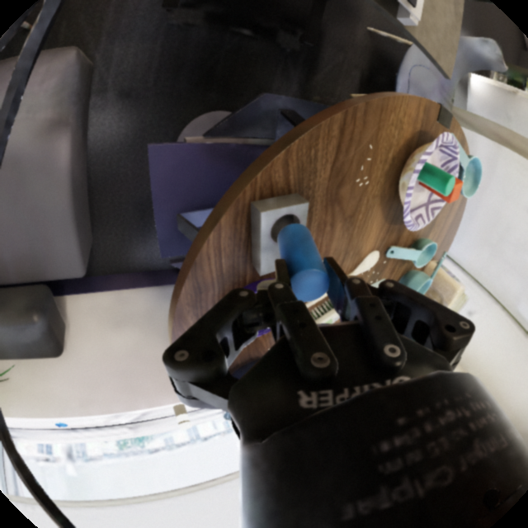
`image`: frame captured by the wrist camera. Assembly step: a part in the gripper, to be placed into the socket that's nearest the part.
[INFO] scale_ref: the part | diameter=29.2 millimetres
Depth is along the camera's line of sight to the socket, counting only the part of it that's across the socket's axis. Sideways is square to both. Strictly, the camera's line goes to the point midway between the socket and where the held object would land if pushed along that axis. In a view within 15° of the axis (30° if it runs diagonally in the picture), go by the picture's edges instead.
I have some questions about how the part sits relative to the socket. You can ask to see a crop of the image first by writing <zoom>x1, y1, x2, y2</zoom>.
<zoom>230, 170, 390, 330</zoom>
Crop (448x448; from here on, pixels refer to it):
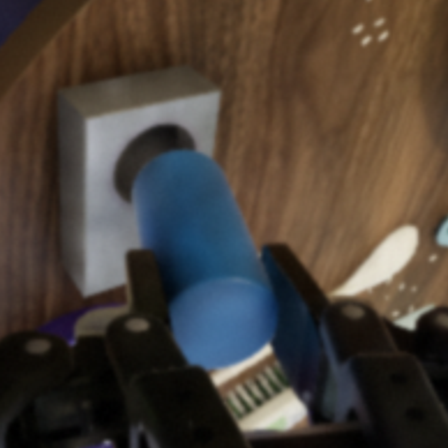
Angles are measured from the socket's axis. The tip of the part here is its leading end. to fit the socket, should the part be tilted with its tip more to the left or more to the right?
left
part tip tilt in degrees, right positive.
14
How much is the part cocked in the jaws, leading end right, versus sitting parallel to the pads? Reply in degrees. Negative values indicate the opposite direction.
-2
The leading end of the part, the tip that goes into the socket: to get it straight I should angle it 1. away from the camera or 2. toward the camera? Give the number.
2
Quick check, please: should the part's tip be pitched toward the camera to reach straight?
Yes
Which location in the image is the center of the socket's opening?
(155,165)
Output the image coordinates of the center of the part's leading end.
(179,191)
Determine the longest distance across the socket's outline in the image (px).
95
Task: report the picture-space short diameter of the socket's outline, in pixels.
67
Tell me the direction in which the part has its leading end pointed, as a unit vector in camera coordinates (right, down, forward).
[-0.06, -0.61, 0.79]
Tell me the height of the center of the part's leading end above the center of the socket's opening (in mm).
14.5
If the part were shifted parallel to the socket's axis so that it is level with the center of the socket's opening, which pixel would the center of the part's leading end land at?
(155,166)
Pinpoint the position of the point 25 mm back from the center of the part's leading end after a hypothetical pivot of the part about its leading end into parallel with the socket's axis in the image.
(226,239)
